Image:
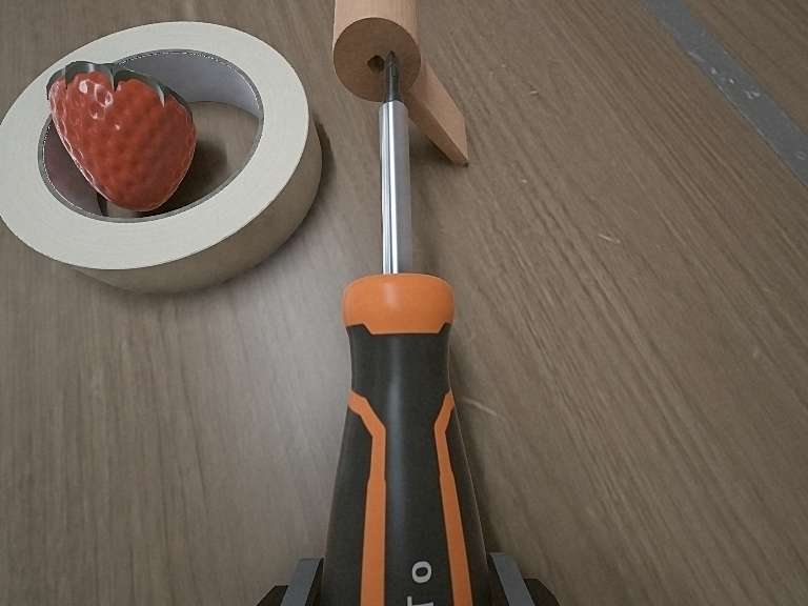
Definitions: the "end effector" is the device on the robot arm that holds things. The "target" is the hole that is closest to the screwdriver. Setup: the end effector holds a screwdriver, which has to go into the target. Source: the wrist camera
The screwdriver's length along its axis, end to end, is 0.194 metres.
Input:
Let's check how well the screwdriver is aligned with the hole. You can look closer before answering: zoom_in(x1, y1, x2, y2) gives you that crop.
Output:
zoom_in(310, 0, 460, 150)
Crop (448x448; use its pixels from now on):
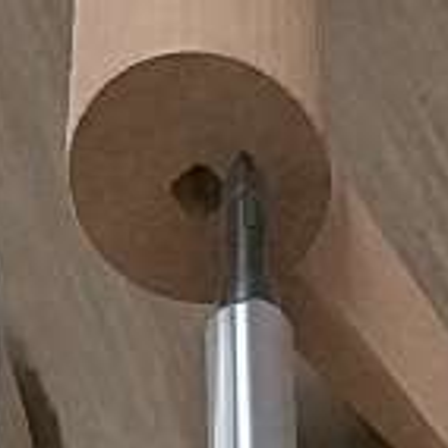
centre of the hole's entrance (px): [199, 192]
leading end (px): [244, 156]
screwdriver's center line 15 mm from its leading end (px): [247, 289]
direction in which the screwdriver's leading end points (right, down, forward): [-0.03, -0.99, 0.15]
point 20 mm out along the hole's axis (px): [199, 339]
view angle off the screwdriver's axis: 45 degrees
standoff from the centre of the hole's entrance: 1.2 mm
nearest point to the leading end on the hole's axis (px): [199, 200]
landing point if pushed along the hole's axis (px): [244, 147]
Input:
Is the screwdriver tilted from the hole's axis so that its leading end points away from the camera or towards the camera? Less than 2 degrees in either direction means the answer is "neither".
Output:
towards
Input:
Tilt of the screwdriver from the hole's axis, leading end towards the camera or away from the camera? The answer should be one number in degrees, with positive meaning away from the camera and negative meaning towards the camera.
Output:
-10
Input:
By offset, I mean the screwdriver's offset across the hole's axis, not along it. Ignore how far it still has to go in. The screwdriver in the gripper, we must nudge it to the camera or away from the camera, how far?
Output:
Away from the camera, 4.8 mm.
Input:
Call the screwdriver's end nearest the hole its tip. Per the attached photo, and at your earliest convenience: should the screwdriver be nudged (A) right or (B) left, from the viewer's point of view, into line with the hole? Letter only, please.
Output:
B
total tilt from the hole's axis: 10 degrees
